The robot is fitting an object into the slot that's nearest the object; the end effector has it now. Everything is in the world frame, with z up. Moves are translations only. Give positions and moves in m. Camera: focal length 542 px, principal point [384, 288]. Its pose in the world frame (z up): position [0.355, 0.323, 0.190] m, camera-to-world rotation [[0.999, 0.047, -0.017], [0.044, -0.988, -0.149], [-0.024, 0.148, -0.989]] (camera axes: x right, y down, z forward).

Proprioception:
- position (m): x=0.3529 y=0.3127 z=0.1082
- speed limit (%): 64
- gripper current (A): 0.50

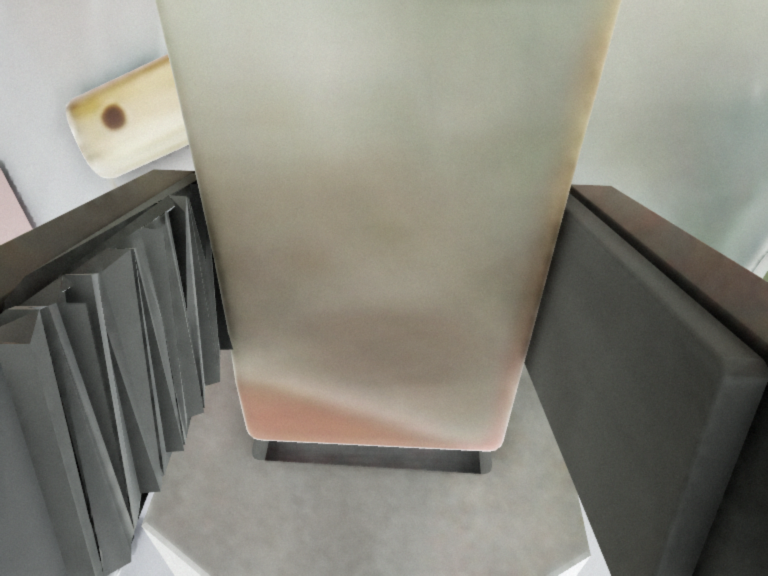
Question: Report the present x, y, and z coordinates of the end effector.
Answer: x=0.3529 y=0.3127 z=0.1082
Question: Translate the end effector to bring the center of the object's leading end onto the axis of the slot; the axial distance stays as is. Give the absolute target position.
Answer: x=0.3526 y=0.3136 z=0.1069
